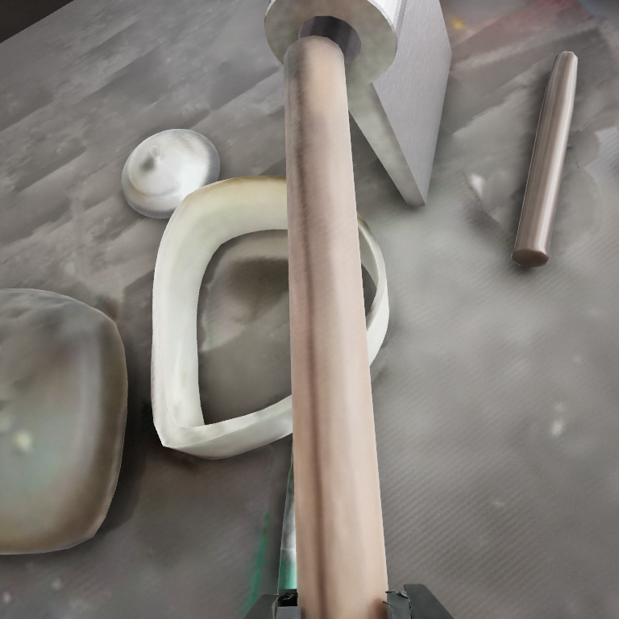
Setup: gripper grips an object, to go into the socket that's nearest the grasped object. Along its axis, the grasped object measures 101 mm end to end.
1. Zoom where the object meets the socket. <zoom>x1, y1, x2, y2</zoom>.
<zoom>130, 0, 480, 350</zoom>
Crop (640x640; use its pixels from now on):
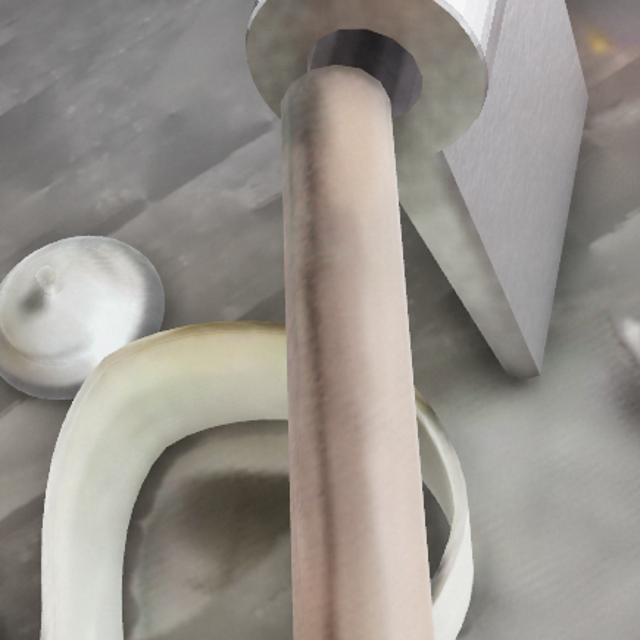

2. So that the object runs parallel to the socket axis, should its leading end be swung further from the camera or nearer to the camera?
Nearer

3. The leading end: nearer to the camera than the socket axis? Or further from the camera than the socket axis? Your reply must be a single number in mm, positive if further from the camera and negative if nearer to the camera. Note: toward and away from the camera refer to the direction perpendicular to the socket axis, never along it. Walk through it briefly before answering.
Leading end at (335, 111), socket at (364, 77)
Gap along the axis ≈ 4.4 mm
Pushed straight in, it lands at (344, 76)
Its miss has a component of 5.2 px further from the camera
Scale that way ≈ 7.3 px/mm
Offset = 5.2 / 7.3 = 0.7 mm
Final answer: 0.7
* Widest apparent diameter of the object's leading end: 110 px
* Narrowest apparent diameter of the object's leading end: 88 px
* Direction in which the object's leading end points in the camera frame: [-0.04, -0.91, 0.40]
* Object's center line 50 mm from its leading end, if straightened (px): (212, 578)
